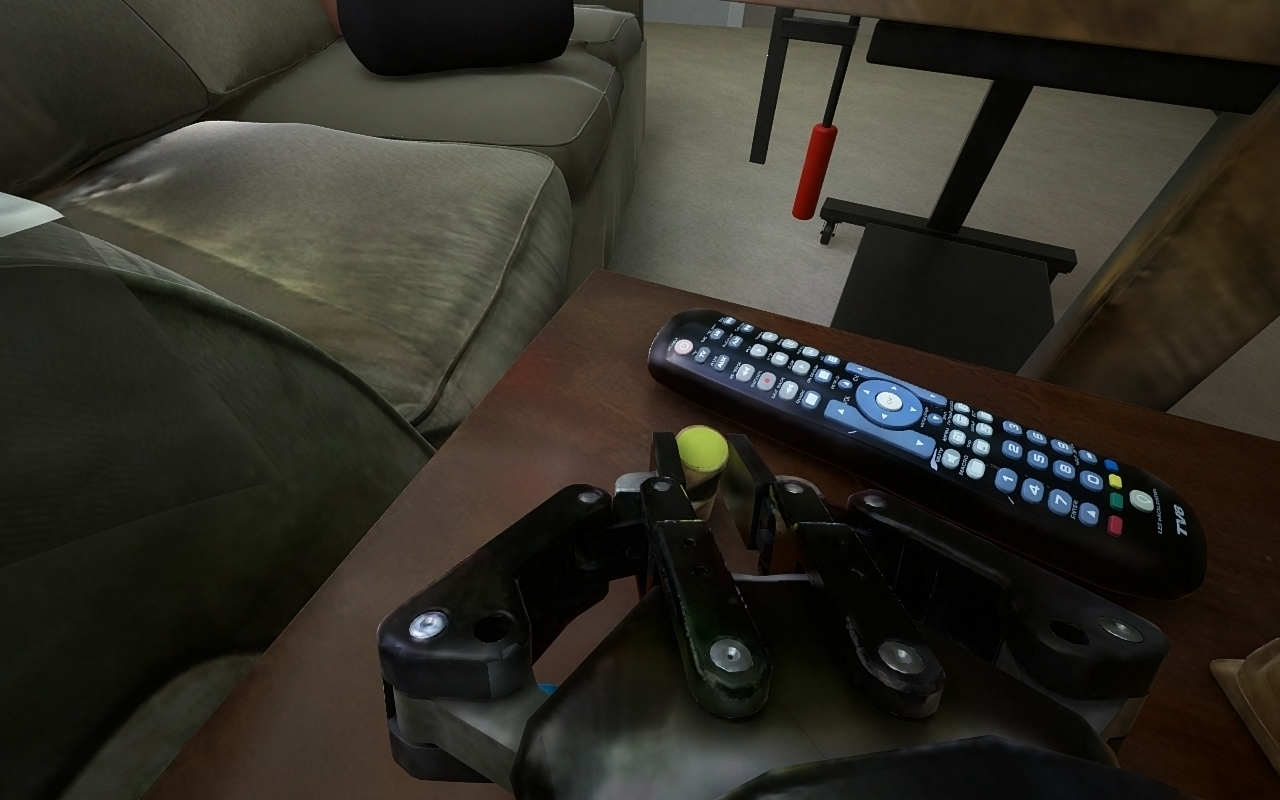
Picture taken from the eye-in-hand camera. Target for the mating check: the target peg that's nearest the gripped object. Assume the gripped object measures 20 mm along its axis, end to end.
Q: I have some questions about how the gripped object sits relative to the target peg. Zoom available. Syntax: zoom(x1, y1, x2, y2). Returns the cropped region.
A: zoom(620, 400, 730, 510)
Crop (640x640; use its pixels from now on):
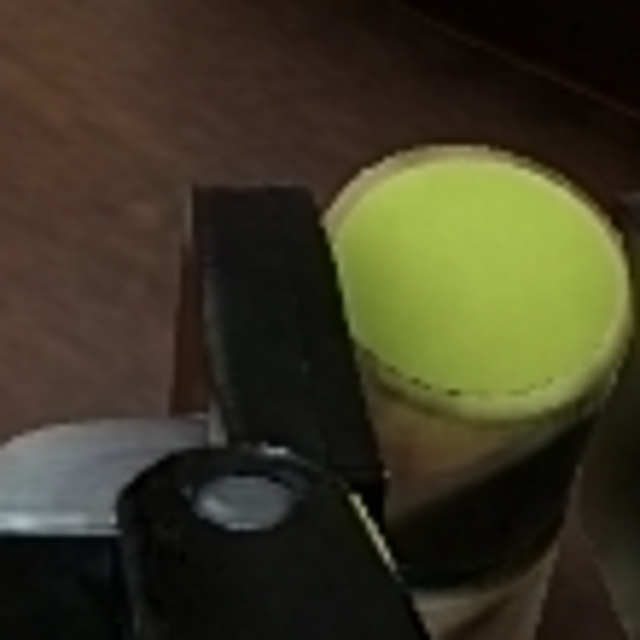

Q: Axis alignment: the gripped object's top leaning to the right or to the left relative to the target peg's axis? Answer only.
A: right

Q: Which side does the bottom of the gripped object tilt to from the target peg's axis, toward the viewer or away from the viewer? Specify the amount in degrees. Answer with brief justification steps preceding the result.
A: If it were straight, the gripped object would be seen about 36° from end-on
It's seen about 31° from end-on
Its top leans 36 - 31 = 5° toward the viewer, so its bottom points away from the viewer
So: 5 degrees away

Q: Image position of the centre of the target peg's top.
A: (424,463)

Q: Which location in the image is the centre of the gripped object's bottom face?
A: (423,440)

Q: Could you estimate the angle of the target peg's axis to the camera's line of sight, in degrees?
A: 36

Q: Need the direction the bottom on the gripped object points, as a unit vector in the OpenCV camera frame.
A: [-0.07, 0.61, 0.79]

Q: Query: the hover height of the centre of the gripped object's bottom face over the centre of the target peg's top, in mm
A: 1.7
